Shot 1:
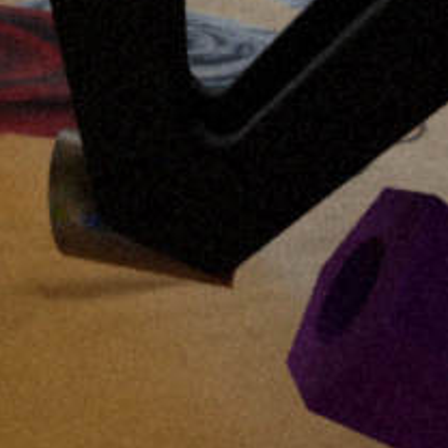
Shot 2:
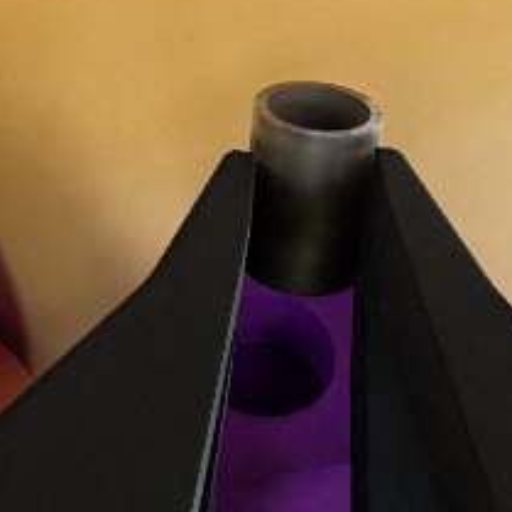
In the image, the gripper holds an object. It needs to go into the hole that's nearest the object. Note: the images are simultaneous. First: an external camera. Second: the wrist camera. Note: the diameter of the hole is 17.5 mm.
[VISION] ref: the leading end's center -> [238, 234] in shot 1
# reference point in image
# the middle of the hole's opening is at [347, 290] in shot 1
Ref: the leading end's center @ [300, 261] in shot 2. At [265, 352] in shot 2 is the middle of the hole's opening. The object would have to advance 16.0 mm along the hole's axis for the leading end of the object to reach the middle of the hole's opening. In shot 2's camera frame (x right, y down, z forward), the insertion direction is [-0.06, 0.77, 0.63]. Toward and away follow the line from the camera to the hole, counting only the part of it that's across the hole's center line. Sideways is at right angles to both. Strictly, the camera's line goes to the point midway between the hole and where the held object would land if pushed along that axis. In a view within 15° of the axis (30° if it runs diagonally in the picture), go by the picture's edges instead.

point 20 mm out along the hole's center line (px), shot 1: [215, 210]
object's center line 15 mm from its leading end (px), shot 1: [114, 205]
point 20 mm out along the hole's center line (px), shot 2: [278, 252]
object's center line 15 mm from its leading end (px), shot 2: [313, 147]
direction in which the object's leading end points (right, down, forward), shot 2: [-0.08, 0.94, 0.32]
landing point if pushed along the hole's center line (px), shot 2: [289, 339]
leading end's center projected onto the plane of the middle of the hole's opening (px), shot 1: [337, 293]
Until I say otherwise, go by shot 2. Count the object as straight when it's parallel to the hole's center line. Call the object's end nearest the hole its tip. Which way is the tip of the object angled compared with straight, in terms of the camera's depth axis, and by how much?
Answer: Toward the camera, 20°
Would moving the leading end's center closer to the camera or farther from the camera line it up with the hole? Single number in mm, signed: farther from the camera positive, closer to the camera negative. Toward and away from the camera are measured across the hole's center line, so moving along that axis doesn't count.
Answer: -2
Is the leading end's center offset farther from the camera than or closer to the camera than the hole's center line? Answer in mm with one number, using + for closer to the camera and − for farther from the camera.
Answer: -2
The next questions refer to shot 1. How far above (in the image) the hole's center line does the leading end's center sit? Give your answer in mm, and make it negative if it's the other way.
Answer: -1
